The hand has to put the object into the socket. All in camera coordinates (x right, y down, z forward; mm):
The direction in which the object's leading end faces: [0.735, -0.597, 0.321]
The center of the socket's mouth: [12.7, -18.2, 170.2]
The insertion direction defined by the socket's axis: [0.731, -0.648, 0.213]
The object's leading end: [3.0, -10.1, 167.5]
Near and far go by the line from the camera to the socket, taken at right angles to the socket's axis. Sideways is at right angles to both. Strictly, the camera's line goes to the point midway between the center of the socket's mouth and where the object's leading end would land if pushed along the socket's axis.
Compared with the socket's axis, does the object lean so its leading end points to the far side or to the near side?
far side
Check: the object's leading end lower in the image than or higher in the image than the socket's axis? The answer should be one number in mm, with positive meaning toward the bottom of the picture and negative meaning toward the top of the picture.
-0.4
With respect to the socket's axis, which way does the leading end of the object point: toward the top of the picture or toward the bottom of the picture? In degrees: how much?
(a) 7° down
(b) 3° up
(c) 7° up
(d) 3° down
d
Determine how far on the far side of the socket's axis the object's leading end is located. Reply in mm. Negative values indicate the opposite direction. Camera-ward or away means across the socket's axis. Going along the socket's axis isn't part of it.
0.1
